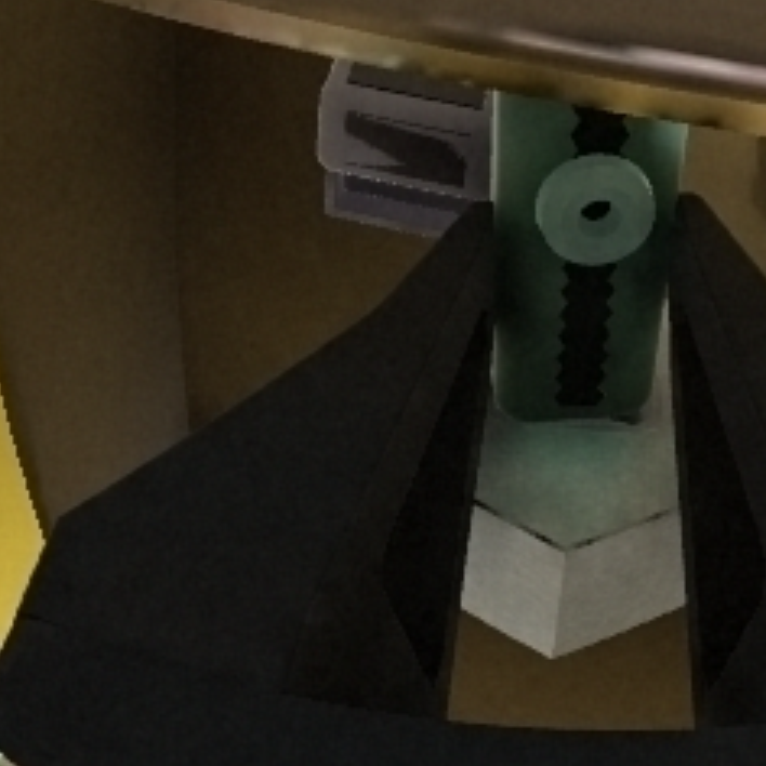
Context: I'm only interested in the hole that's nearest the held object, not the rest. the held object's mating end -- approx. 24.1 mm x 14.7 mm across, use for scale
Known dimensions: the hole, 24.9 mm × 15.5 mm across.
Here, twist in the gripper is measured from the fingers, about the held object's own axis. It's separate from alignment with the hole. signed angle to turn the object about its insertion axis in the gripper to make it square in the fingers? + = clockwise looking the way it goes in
+11°

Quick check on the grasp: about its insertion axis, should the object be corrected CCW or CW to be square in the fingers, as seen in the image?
CW

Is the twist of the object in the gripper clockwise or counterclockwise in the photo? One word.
counterclockwise

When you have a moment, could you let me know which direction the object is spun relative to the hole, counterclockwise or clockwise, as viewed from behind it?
Counterclockwise

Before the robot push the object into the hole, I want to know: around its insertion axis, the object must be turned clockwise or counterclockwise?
Clockwise

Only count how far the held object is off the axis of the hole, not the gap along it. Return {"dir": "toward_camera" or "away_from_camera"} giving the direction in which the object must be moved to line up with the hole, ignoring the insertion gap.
{"dir": "away_from_camera"}
